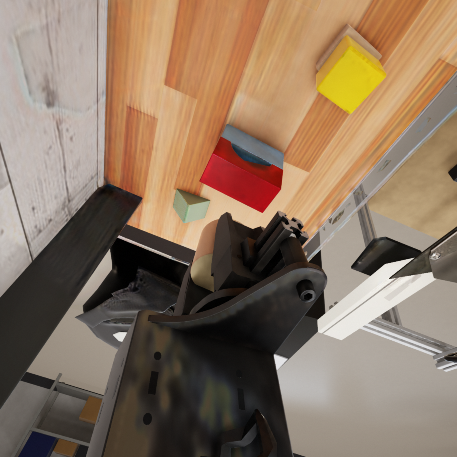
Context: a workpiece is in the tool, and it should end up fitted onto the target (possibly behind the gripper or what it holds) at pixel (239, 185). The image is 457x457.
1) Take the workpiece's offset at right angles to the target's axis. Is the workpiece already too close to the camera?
Yes
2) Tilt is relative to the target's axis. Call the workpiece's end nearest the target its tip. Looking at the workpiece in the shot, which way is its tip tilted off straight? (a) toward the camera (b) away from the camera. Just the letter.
b
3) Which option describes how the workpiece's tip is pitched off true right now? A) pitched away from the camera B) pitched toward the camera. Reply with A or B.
A
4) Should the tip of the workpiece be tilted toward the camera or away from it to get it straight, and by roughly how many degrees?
Toward the camera, 9°
